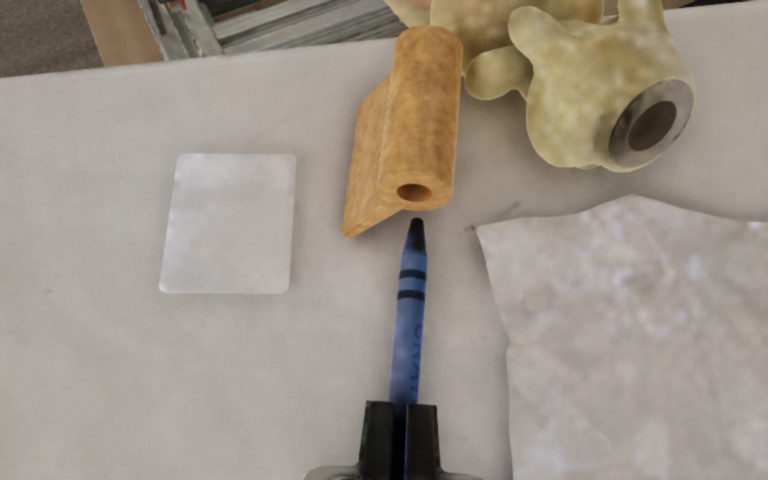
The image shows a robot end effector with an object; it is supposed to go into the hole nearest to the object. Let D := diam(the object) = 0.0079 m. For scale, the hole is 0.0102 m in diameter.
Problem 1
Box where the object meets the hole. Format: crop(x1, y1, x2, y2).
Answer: crop(330, 120, 500, 290)
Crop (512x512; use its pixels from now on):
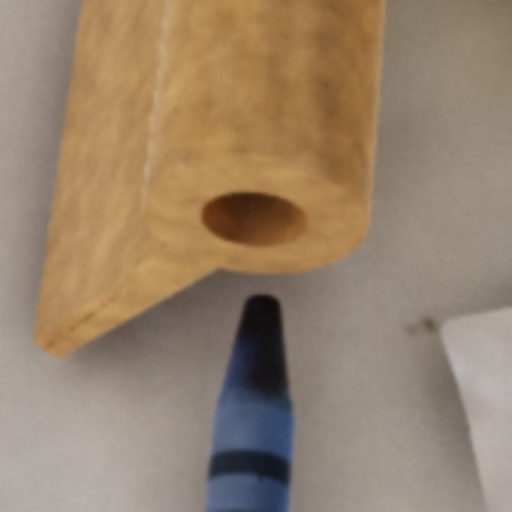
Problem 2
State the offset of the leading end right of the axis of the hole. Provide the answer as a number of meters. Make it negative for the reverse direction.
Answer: 0.002
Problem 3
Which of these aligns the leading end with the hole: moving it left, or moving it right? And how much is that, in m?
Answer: left, 0.002 m
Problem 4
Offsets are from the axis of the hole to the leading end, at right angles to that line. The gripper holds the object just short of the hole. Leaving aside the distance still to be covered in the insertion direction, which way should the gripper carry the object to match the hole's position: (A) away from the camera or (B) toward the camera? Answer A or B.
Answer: B
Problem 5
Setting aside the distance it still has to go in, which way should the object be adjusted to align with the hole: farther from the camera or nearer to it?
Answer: Nearer
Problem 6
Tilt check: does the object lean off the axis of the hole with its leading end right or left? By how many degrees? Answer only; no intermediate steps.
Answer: left, 1 deg
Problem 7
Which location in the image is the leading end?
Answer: [263, 299]
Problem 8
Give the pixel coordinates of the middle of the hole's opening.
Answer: [254, 219]
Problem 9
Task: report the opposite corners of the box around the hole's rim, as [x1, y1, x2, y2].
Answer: [200, 191, 308, 246]
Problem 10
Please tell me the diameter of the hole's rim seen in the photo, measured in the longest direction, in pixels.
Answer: 108 px
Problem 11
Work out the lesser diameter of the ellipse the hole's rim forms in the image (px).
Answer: 54 px
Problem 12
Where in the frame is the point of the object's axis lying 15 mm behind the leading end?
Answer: [251, 444]
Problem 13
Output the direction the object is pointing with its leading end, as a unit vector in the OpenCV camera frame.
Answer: [0.09, -0.92, 0.39]
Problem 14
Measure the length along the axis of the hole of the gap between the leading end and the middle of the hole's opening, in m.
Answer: 0.004 m
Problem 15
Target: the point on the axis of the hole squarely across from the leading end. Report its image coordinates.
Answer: [250, 257]
